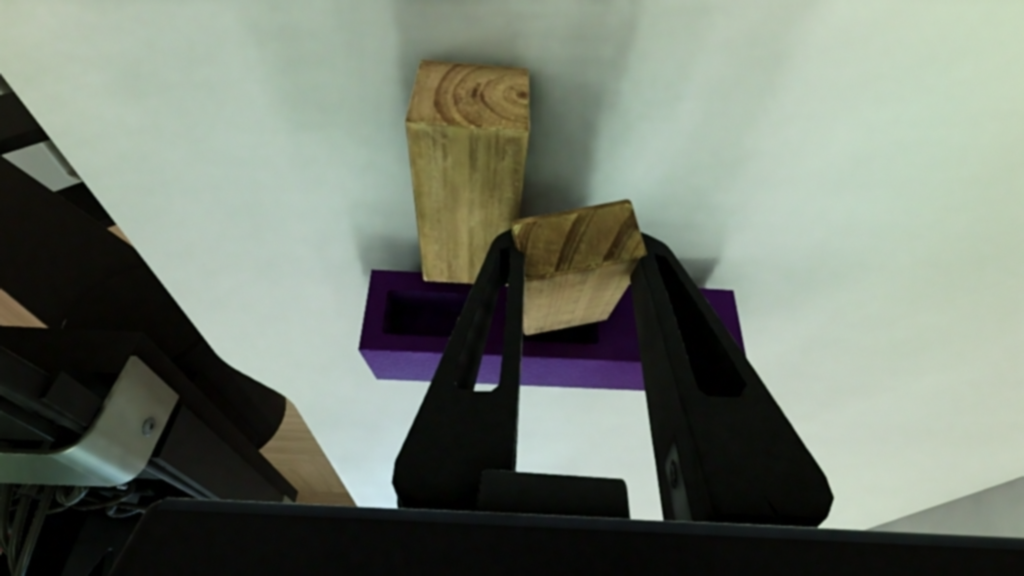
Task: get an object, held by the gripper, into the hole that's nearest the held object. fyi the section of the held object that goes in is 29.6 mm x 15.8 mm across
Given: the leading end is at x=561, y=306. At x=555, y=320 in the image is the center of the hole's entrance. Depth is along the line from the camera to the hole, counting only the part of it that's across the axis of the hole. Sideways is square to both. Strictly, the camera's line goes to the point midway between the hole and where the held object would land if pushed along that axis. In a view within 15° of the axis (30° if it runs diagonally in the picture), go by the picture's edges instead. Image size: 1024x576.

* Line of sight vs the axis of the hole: 24°
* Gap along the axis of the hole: 5.4 mm
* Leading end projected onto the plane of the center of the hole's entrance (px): x=558, y=312
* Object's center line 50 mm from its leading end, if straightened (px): x=594, y=229
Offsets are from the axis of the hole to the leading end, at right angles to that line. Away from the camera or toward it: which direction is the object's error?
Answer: Away from the camera.
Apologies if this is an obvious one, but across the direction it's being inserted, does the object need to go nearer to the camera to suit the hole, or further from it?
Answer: nearer
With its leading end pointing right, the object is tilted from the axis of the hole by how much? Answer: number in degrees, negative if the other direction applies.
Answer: 2
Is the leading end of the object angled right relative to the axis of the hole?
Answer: Yes
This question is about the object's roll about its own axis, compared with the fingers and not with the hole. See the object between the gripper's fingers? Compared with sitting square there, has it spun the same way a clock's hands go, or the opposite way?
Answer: It has spun the opposite way to a clock's hands, by 13°.
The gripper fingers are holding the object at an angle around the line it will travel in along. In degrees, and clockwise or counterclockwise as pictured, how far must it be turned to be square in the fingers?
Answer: 13 degrees, clockwise
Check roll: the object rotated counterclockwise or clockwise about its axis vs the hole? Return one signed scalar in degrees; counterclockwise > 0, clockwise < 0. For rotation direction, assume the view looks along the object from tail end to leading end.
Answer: 12
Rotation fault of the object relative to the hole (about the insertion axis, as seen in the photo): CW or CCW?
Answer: CCW
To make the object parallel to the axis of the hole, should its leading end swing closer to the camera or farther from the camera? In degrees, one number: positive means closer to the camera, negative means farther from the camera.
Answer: 10
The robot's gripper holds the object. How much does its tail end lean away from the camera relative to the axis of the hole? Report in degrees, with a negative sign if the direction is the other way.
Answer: -10
